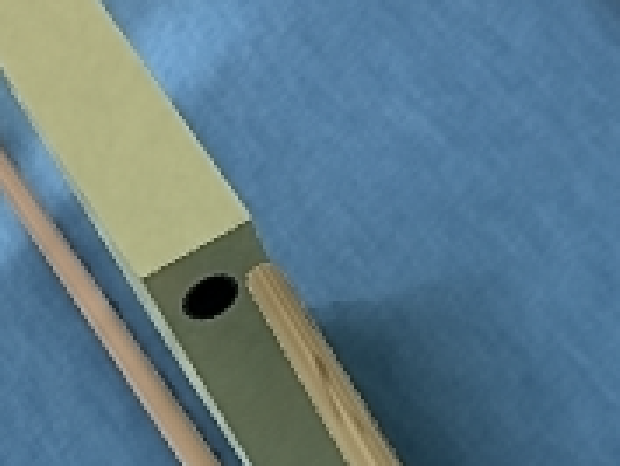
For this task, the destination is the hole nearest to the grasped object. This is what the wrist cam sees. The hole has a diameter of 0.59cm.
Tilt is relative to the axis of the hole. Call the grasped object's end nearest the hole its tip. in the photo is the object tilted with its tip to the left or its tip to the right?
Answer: right
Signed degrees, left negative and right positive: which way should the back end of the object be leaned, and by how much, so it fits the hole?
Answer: +3.5°
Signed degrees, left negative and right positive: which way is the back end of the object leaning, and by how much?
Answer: -3.5°
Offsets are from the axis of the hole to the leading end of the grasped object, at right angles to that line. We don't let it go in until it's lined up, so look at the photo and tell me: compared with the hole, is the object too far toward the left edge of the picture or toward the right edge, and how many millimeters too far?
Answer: Toward the right edge, 6.1 mm
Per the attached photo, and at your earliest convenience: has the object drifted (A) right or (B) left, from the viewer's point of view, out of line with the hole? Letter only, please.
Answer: A
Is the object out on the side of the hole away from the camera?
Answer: No
